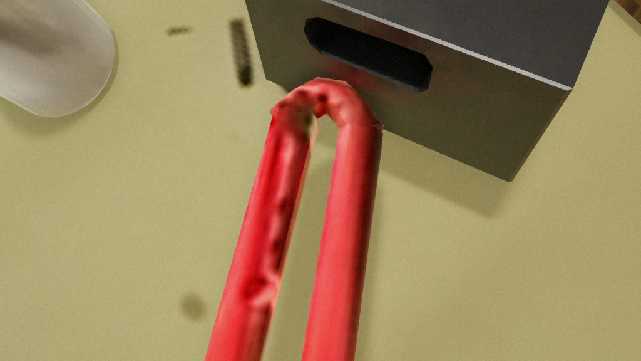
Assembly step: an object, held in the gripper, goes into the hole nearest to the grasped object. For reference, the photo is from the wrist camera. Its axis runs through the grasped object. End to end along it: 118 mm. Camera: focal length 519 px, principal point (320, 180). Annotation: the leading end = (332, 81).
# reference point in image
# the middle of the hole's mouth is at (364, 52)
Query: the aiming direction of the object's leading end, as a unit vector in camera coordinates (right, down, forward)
[0.19, -0.92, 0.36]
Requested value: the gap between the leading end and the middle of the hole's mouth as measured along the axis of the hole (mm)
1 mm
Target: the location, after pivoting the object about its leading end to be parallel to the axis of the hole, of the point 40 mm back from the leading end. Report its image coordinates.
(222, 259)
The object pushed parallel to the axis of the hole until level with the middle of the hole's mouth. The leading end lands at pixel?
(335, 78)
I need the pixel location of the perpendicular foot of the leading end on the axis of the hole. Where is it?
(362, 57)
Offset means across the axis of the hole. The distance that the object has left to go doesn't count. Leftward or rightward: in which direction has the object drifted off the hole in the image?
Leftward
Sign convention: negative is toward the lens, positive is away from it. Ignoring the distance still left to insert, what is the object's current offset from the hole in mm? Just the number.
13
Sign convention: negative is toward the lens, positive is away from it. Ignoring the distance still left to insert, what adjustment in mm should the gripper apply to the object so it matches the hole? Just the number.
-13
